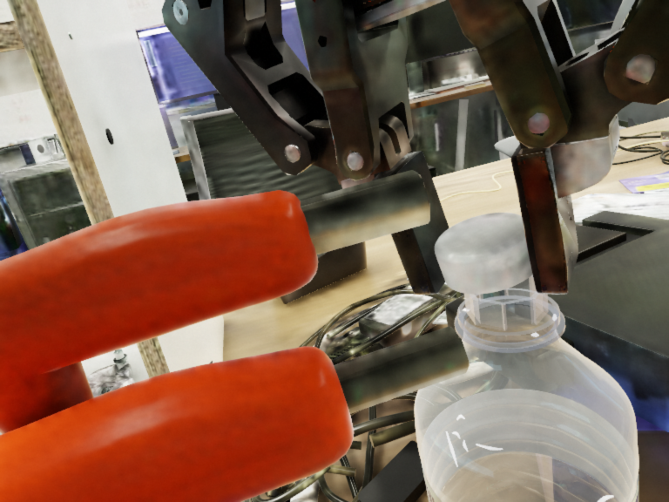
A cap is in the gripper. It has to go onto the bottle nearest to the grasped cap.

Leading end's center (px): [491, 267]
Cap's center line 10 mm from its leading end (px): [482, 236]
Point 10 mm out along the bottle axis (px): [501, 253]
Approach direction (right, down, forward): [0.19, 0.92, 0.34]
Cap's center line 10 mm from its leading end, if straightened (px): [488, 233]
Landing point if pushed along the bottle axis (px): [492, 282]
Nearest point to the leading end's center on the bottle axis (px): [503, 270]
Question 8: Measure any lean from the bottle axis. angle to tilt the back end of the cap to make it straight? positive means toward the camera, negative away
-5°
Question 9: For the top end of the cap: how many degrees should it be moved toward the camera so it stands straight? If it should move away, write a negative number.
-5°
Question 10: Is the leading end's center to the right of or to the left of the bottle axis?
Left
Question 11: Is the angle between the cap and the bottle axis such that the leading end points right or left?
Right
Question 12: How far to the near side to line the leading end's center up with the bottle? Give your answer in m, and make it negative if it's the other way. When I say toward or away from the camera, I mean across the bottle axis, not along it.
0.003
